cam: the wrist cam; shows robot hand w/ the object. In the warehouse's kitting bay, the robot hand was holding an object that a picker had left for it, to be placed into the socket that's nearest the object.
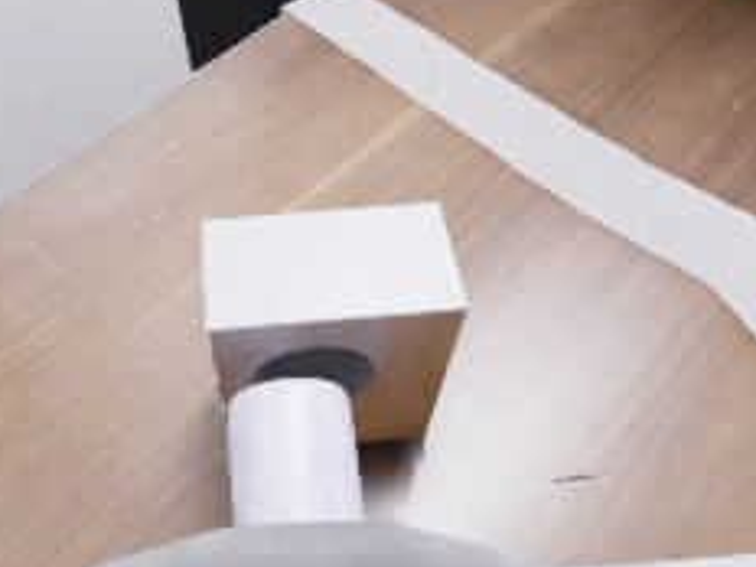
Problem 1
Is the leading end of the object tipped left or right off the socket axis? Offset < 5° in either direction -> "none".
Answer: none
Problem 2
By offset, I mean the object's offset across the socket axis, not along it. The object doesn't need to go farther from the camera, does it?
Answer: Yes, it does.
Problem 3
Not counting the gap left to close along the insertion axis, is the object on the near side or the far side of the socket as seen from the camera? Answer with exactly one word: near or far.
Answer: near
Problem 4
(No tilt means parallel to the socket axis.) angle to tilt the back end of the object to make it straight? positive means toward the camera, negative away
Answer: +4.5°
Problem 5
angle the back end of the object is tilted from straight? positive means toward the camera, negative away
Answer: -4.5°
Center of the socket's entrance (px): (313, 378)
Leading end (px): (287, 401)
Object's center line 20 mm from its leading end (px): (293, 465)
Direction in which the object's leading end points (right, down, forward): [-0.09, -0.90, 0.42]
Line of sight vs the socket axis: 57.1°
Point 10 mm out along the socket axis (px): (317, 407)
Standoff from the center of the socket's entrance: 0.96 cm
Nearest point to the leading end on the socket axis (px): (317, 405)
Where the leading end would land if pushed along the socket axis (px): (285, 374)
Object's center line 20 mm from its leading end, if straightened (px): (294, 463)
